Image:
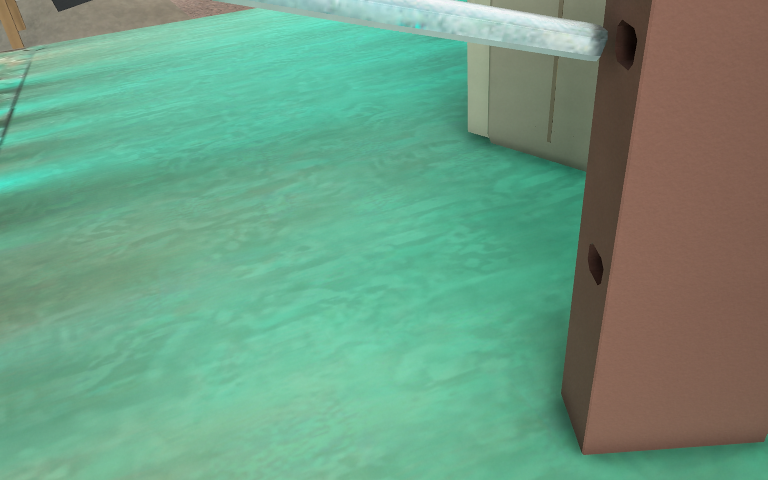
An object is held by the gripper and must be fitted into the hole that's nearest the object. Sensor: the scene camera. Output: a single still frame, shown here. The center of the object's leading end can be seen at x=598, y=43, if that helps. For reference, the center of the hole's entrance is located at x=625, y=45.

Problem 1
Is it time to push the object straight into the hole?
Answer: No. Swing the object's tail end 14° toward the bottom of the picture and 5° to the far side, pivoting on its leading end. Move the object 0.9 mm toward the bottom of the picture and 6.5 mm to the near side. Then push it straight in.
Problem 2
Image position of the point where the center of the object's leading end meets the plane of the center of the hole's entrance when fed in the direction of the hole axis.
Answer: x=614, y=42
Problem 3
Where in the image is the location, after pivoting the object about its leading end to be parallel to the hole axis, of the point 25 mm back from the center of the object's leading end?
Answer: x=487, y=53
